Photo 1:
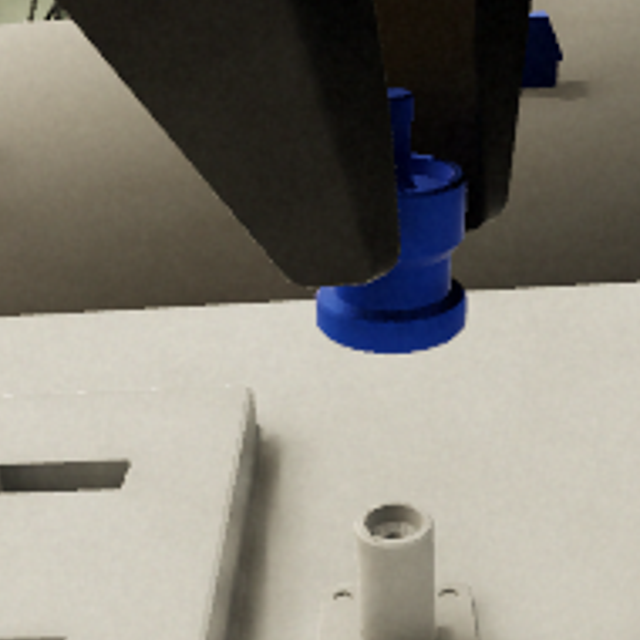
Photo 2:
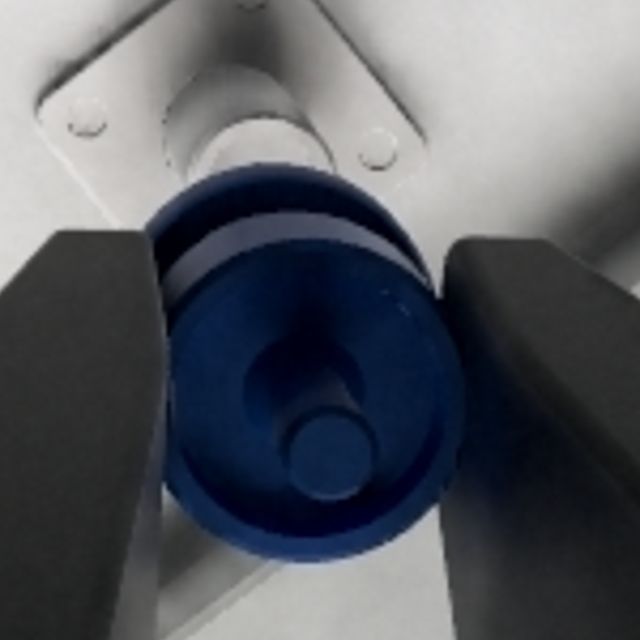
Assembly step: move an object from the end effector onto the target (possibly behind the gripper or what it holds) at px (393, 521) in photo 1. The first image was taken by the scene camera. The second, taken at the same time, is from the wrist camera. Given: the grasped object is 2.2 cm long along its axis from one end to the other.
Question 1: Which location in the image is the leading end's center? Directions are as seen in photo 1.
(390, 323)

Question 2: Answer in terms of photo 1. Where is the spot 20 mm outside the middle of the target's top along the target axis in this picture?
(387, 350)

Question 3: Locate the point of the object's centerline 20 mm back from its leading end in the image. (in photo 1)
(392, 116)

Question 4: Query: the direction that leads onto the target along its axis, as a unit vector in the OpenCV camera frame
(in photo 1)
[0.09, 0.88, 0.47]

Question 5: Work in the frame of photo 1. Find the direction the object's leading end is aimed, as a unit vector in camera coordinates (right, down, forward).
[0.05, 0.88, 0.48]

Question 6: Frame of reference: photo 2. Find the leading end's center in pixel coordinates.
(270, 317)

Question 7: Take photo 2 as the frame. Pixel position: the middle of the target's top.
(263, 188)

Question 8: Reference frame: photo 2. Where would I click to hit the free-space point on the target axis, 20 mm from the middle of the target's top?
(315, 281)

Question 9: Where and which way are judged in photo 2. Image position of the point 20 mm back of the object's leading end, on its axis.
(324, 439)

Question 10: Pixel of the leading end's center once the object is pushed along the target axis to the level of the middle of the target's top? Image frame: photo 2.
(220, 211)

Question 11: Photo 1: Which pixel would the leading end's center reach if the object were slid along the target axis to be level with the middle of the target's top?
(397, 507)

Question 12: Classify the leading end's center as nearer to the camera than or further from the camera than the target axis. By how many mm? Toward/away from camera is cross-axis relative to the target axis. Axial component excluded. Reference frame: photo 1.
Further, 2.6 mm

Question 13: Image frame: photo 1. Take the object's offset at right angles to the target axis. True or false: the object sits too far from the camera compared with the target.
True

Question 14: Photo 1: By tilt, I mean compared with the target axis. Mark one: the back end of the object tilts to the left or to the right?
right

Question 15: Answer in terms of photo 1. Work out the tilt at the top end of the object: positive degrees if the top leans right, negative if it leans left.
+2.3°
